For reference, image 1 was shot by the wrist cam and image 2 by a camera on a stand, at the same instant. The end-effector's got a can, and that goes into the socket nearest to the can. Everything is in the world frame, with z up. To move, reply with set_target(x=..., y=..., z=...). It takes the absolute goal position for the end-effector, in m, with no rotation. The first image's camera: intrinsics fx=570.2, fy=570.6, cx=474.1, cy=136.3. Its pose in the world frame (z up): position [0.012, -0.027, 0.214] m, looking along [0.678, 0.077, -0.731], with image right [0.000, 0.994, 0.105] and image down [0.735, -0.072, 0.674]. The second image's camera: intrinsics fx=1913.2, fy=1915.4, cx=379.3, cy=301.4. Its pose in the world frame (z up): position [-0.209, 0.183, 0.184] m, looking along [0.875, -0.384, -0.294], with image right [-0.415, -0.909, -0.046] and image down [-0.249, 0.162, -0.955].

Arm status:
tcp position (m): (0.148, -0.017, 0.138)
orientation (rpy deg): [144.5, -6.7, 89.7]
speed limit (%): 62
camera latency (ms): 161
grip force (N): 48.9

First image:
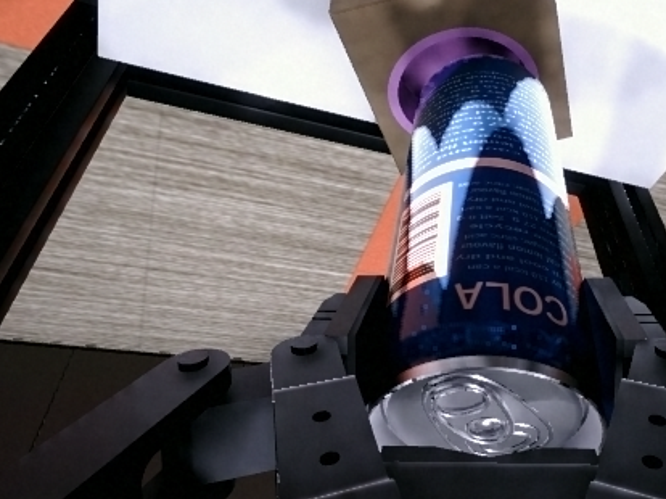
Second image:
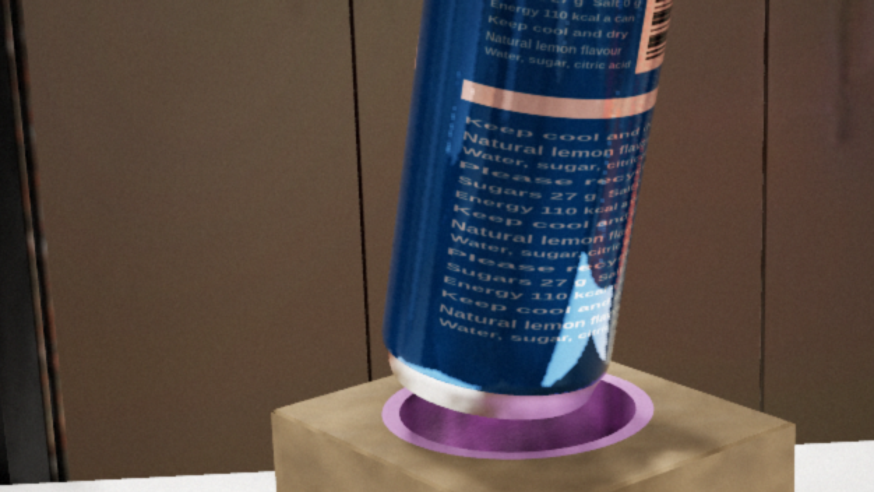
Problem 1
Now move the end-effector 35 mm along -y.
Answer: set_target(x=0.148, y=-0.052, z=0.138)
